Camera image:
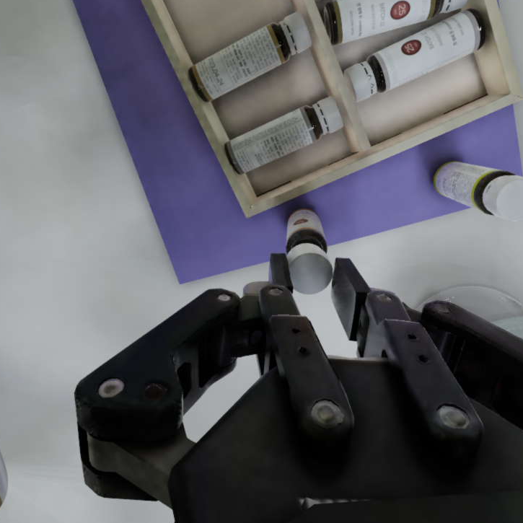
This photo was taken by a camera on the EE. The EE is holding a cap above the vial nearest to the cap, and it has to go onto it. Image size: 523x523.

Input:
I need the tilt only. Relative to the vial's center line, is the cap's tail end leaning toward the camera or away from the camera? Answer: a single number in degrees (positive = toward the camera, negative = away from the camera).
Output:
-3
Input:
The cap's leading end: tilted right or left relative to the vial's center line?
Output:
Left
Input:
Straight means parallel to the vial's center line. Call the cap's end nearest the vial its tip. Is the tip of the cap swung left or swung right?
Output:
It's swung left.
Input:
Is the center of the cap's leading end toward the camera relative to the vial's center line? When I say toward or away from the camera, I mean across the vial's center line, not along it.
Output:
Yes
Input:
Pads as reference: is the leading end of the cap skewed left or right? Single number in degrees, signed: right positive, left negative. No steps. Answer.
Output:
1
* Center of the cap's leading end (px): (305, 262)
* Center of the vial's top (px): (307, 254)
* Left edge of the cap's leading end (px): (285, 265)
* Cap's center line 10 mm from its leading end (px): (308, 271)
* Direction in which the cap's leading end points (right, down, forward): [0.01, -0.28, 0.96]
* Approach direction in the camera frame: [0.11, -0.25, 0.96]
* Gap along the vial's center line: 2.18 cm
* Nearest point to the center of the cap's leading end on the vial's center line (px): (308, 269)
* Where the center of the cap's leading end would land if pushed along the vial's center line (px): (304, 248)
